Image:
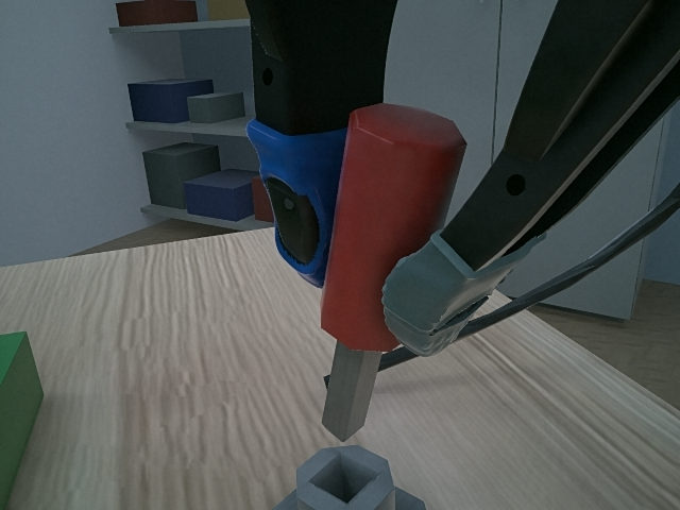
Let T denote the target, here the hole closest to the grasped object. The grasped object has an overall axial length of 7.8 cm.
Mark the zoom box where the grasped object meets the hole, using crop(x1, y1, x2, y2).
crop(210, 260, 460, 510)
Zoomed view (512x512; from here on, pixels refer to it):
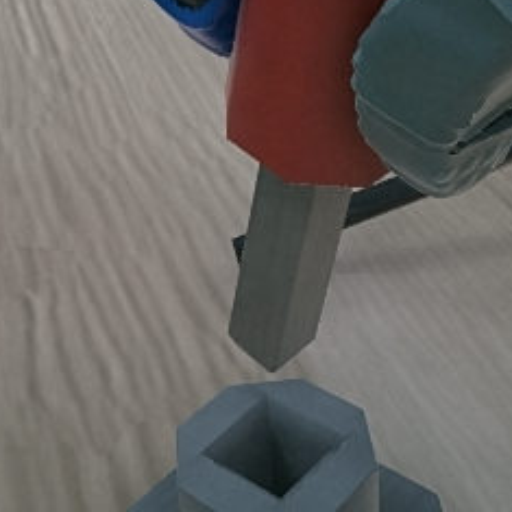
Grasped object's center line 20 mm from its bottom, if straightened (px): (262, 200)
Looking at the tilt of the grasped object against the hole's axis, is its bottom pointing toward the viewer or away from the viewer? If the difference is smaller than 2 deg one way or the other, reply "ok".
Away
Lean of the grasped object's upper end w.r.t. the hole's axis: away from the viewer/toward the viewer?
Toward
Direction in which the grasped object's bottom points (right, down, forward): [-0.14, 0.83, 0.55]
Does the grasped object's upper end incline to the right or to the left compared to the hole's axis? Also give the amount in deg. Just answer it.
10 deg right
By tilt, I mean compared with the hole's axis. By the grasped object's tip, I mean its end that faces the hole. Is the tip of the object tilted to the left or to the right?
The tip is tilted to the left.
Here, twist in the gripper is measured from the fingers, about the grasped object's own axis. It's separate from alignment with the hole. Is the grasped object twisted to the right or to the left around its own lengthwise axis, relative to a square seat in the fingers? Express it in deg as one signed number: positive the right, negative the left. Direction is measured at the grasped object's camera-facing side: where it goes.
-1
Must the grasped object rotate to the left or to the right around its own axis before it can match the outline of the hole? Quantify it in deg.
2 deg right
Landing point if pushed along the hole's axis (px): (273, 444)
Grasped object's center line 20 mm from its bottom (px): (295, 225)
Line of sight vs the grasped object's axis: 40 deg
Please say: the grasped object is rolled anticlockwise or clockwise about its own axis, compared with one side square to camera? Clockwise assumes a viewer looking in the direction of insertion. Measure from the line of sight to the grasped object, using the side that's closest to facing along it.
Clockwise
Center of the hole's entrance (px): (274, 446)
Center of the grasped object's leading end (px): (269, 346)
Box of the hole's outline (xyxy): [205, 398, 343, 499]
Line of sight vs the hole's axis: 47 deg
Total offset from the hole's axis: 0.3 mm
